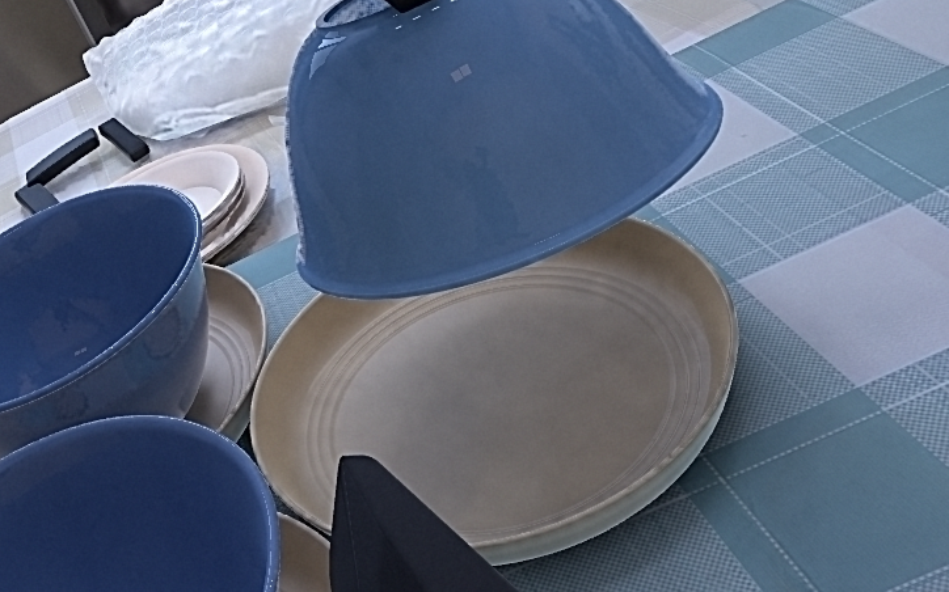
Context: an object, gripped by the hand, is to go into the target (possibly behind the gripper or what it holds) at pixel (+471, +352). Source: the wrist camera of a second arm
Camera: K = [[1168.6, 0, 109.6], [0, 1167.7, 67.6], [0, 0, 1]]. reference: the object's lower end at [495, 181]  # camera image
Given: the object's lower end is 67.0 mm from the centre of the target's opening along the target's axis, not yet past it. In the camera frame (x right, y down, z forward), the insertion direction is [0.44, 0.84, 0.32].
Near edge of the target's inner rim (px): [537, 528]
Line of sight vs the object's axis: 70°
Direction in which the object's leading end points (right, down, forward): [0.46, 0.88, 0.12]
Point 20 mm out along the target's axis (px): [454, 315]
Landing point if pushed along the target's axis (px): [550, 312]
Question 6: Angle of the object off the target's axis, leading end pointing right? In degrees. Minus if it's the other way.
2
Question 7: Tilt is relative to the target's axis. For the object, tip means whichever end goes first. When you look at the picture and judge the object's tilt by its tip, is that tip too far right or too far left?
The tip is too far right.
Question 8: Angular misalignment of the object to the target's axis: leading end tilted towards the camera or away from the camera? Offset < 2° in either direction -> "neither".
Towards
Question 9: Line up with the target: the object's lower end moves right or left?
Left
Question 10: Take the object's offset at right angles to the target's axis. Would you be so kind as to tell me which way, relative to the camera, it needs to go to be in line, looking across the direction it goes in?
Toward the camera
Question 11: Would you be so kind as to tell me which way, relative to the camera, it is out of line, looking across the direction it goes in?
Away from the camera
